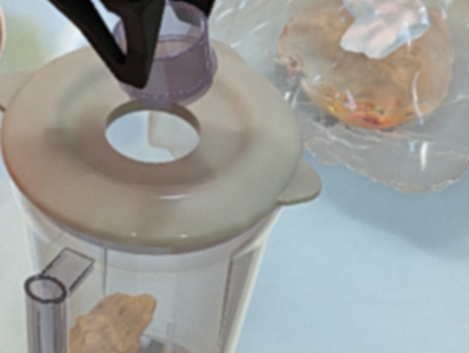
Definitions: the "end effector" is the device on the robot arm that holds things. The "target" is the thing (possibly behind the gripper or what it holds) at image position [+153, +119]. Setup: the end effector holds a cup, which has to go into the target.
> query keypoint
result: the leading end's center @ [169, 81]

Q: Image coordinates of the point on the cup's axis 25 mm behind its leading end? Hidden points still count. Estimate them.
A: [161, 37]
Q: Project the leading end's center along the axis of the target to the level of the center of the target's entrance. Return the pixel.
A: [166, 118]
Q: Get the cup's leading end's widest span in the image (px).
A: 89 px
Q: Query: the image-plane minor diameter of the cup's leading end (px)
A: 55 px
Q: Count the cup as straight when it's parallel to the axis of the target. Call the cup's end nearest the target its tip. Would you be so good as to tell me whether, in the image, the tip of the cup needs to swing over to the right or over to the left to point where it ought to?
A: It needs to swing 11° over to the left.
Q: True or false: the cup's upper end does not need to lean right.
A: false
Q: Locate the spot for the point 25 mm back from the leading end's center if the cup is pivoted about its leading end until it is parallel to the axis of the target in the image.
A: [172, 38]
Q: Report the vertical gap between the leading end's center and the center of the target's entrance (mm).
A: 21.8 mm
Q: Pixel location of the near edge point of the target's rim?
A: [148, 187]
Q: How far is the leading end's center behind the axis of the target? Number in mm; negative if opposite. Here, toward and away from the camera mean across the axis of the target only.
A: 1.3
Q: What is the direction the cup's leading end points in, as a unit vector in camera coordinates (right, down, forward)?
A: [0.13, 0.77, 0.63]
